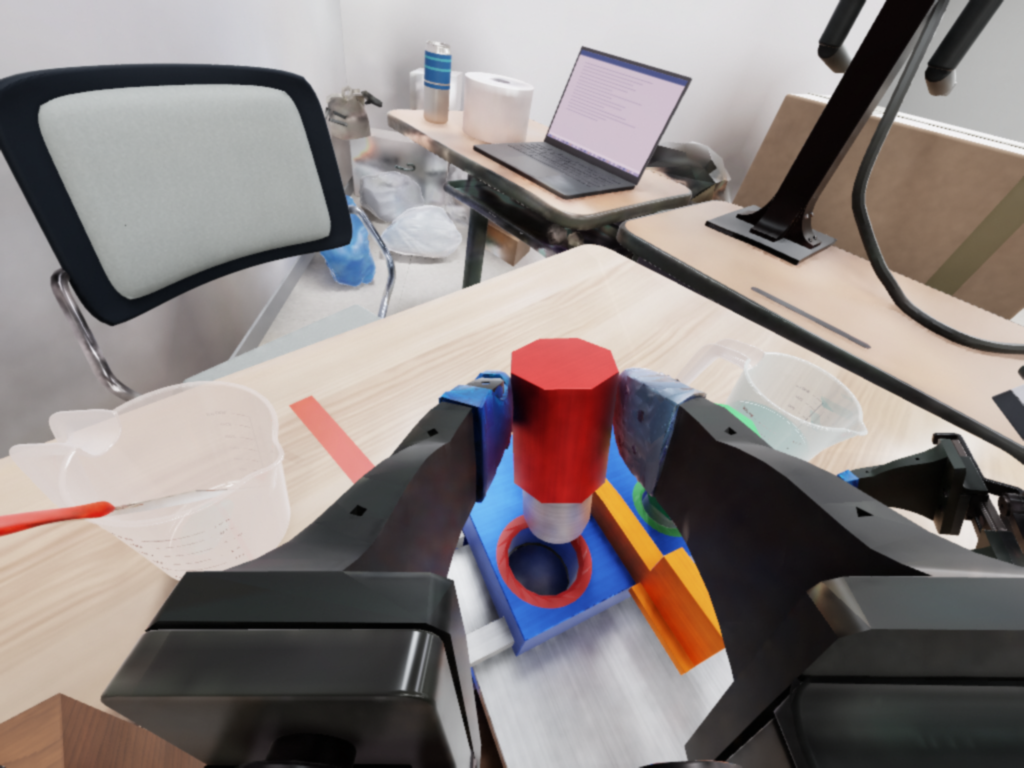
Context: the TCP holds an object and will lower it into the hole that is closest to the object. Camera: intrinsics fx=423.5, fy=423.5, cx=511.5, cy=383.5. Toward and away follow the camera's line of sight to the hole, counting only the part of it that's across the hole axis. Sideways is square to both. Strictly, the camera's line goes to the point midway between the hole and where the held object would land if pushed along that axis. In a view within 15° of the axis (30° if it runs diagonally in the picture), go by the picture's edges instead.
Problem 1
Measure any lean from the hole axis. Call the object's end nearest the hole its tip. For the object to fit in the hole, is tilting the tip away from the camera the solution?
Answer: Yes
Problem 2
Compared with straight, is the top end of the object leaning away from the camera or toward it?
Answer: Away
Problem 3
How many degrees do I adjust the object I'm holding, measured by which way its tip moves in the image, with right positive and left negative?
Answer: -14°
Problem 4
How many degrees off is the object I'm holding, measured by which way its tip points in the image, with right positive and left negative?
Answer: 14°
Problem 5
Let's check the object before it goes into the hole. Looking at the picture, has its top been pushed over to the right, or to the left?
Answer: Left
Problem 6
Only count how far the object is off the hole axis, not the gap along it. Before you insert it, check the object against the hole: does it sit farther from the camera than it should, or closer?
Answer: Farther
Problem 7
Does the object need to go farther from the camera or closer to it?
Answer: Closer to the camera, by 11.3 mm.
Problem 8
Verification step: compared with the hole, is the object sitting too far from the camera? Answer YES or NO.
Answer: YES
